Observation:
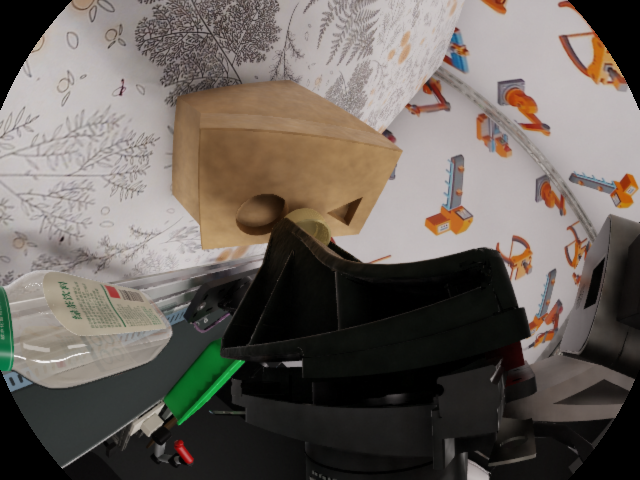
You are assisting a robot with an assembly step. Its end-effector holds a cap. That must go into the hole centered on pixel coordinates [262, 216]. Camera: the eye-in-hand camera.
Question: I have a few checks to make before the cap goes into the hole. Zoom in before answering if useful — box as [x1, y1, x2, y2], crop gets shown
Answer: [180, 70, 380, 270]
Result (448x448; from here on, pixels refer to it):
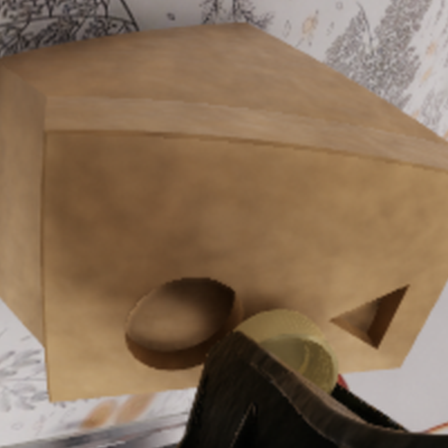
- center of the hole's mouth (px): (185, 327)
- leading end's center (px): (271, 353)
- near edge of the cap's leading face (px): (256, 312)
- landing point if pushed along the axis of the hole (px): (265, 341)

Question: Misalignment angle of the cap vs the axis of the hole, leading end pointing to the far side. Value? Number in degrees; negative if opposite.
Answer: 12

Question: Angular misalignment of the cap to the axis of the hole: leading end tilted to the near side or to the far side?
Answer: far side

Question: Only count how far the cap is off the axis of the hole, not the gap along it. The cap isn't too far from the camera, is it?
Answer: Yes, it is.

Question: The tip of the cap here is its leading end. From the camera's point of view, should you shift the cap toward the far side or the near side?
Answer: The near side
